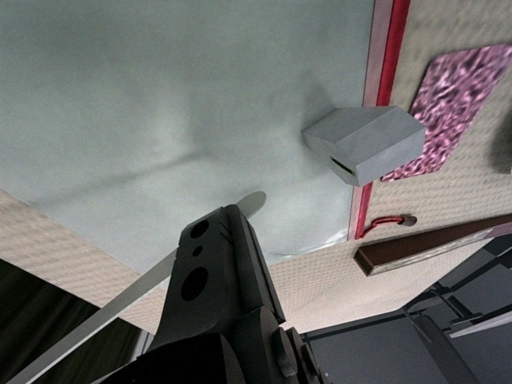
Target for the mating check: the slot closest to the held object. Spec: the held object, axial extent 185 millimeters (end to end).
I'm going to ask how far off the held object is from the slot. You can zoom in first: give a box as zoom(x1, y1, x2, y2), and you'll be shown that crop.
zoom(240, 90, 410, 260)
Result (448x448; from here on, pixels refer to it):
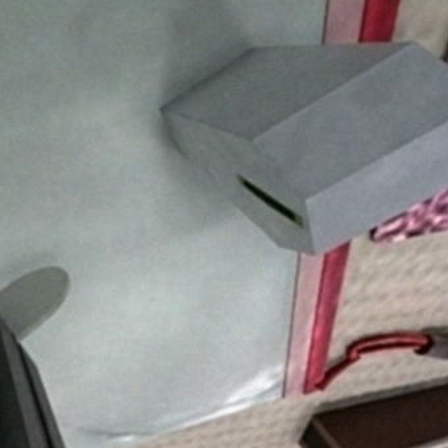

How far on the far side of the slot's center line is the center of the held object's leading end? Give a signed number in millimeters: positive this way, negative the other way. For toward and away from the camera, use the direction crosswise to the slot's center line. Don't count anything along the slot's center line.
-5.2

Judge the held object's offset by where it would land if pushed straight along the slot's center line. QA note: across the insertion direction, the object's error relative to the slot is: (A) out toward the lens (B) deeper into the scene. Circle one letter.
A

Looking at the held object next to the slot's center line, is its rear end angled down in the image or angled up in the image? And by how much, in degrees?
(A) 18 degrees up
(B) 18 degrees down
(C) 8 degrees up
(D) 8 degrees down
D

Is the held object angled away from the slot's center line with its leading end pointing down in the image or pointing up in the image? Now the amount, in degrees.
8 degrees up

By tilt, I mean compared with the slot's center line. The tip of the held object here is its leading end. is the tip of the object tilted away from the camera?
yes

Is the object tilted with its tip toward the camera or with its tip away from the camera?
It's tilted 20° with its tip away from the camera.

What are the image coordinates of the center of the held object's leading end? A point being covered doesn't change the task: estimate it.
(65, 272)

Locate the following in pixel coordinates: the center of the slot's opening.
(267, 199)

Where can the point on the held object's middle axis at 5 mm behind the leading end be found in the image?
(43, 289)

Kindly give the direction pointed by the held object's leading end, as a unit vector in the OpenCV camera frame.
[0.79, -0.59, 0.17]

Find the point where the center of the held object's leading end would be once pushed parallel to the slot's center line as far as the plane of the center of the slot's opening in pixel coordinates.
(256, 159)
